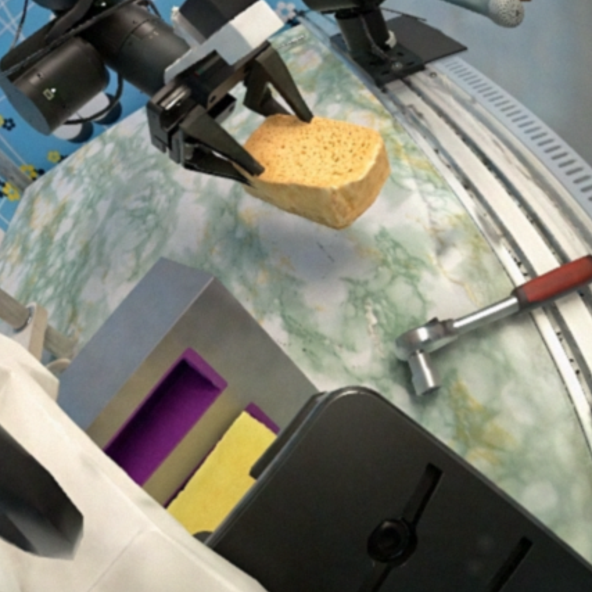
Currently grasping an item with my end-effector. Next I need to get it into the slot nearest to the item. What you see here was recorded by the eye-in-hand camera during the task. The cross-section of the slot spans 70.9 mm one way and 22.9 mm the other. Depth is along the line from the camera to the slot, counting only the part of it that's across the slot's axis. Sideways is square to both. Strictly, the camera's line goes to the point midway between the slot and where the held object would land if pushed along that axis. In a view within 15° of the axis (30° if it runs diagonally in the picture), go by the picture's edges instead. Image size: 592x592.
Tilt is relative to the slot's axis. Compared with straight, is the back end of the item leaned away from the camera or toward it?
Away from the camera
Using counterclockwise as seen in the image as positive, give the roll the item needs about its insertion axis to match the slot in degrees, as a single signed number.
-3
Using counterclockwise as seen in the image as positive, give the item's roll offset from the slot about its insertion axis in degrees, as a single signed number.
3
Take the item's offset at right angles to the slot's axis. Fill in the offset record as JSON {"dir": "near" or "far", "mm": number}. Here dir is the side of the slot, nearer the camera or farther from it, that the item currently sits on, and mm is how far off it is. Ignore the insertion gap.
{"dir": "near", "mm": 2.2}
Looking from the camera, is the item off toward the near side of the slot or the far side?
Near side
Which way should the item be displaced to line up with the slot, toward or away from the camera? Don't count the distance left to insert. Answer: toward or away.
away
